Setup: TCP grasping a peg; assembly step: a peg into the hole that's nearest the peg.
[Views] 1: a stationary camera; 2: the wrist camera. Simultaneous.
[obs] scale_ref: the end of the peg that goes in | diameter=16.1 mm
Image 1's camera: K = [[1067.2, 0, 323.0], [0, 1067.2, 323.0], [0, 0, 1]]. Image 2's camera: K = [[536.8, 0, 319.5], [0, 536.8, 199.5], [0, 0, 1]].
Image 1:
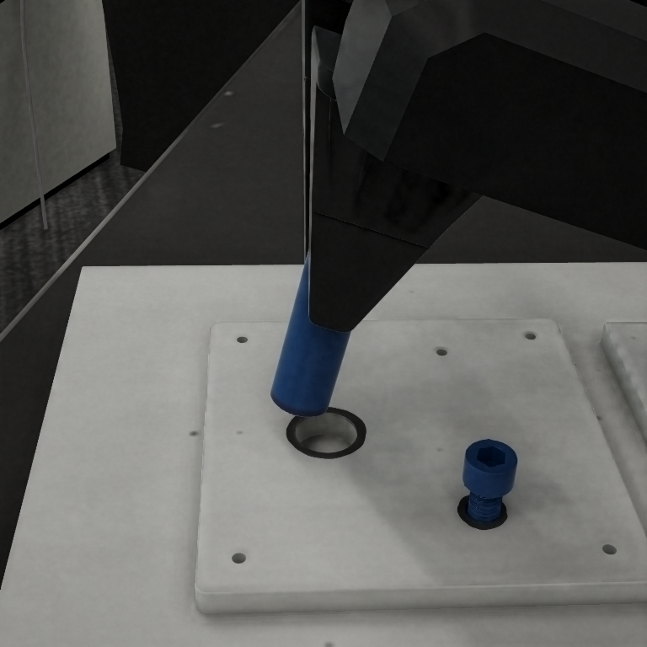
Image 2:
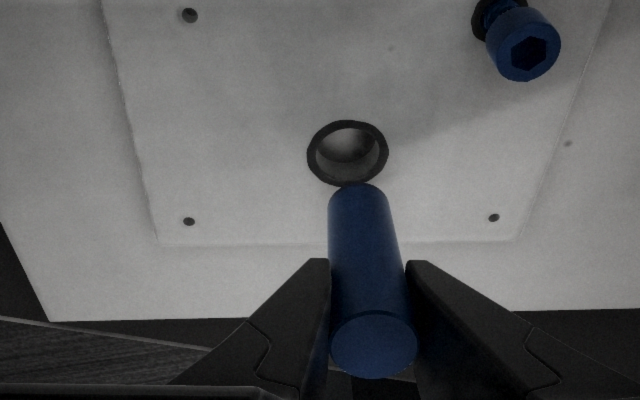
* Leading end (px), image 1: (299, 400)
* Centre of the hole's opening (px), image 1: (326, 432)
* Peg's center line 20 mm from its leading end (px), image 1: (317, 337)
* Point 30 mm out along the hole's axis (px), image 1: (329, 343)
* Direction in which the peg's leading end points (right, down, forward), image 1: [-0.25, 0.84, 0.48]
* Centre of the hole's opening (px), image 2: (347, 155)
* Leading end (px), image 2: (358, 209)
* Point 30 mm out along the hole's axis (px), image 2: (360, 234)
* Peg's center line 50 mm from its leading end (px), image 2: (374, 346)
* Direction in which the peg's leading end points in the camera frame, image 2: [0.01, -0.47, 0.89]
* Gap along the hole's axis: 13.0 mm
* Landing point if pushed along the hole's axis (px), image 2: (353, 178)
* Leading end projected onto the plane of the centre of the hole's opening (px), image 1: (298, 437)
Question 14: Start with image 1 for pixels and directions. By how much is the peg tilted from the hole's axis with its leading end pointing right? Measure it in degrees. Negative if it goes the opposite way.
-13
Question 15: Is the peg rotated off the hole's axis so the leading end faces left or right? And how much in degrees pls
Left, 13°
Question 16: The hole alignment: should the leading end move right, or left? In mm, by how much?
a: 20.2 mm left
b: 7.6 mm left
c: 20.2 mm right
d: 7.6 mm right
d
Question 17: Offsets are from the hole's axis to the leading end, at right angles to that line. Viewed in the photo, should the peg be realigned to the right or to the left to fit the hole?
Right
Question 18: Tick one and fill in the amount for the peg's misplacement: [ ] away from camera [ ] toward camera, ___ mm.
Toward camera, 2.5 mm
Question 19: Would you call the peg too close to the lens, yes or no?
Yes
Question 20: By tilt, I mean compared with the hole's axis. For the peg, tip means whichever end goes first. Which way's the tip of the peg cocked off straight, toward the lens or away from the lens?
Toward
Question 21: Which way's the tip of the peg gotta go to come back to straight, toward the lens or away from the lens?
Away
